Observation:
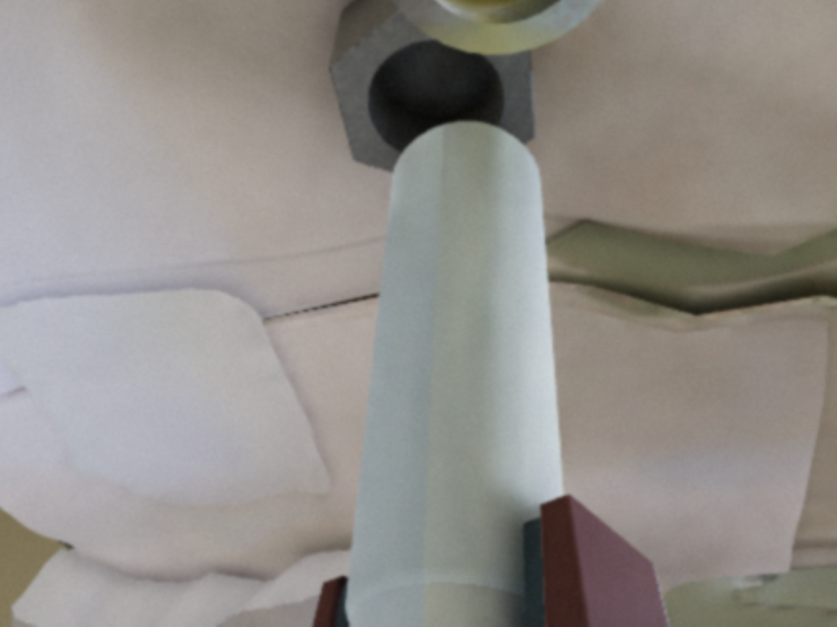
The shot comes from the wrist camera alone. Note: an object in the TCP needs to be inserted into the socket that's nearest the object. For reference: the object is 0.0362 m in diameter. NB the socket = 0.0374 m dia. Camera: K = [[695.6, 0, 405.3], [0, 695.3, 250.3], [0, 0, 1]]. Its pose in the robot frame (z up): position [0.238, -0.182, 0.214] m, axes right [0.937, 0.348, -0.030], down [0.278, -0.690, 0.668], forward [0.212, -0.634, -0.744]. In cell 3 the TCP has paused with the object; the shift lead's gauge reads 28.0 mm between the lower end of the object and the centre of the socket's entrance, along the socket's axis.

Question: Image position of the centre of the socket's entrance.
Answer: [435, 104]
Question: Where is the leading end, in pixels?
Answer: [465, 179]
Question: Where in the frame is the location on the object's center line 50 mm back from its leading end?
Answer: [463, 322]
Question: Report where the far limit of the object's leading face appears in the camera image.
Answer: [466, 234]
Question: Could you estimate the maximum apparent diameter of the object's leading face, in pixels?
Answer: 139 px
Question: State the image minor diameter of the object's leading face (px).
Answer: 115 px
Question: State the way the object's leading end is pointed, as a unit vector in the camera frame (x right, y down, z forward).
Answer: [0.08, -0.63, 0.77]
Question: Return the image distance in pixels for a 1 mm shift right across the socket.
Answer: 3.6
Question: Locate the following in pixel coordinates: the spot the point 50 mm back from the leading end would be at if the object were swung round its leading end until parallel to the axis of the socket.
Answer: [474, 330]
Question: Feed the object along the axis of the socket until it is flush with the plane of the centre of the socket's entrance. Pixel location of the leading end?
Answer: [462, 120]
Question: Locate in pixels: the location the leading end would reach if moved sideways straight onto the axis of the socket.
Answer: [435, 162]
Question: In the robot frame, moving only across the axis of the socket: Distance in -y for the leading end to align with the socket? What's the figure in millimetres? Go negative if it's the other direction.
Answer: -2.1
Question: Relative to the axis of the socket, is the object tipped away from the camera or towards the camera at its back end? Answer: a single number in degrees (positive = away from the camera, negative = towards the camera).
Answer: -3
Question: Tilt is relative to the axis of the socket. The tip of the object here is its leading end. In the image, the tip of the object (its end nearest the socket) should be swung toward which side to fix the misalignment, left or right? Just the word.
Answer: left
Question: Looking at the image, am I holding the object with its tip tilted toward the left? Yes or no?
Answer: No
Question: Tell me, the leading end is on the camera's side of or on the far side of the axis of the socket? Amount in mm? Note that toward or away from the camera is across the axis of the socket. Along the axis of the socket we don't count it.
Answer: far side, 5.6 mm
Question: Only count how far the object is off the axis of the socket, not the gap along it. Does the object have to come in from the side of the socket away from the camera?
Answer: Yes
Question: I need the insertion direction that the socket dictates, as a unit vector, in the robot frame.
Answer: [0.00, 0.00, -1.00]
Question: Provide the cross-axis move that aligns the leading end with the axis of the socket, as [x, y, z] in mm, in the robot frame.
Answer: [-8.9, 2.1, 0.0]
